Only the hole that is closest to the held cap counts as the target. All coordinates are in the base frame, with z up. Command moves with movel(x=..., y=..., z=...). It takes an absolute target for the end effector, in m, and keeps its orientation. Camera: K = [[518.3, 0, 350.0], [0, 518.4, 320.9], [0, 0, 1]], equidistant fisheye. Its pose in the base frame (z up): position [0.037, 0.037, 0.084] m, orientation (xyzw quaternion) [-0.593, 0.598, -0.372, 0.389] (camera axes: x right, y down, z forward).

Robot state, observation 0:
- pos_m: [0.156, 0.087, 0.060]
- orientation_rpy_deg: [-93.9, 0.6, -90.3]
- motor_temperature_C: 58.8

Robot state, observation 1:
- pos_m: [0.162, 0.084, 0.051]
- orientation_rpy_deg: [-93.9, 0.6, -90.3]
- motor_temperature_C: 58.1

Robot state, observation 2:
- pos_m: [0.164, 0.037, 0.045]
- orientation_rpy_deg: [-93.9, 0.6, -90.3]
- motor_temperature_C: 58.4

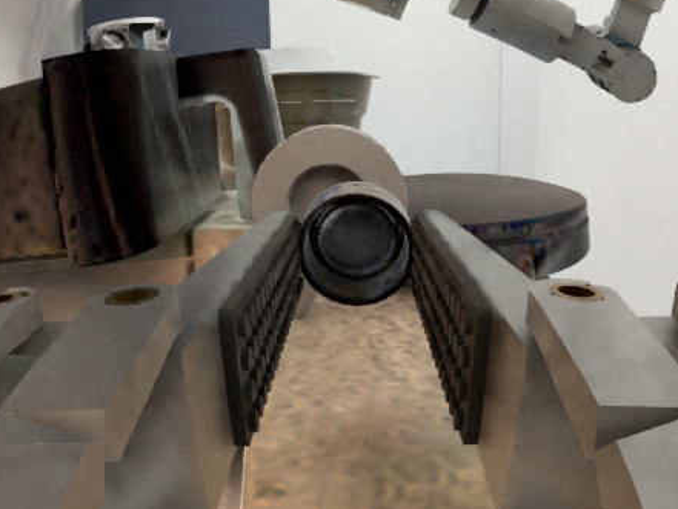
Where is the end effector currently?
[0.164, 0.037, 0.045]

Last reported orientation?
[-93.9, 0.6, -90.3]

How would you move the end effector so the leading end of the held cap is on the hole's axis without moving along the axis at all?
movel(x=0.164, y=0.047, z=0.042)

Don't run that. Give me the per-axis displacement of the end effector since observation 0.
[0.008, -0.050, -0.015]
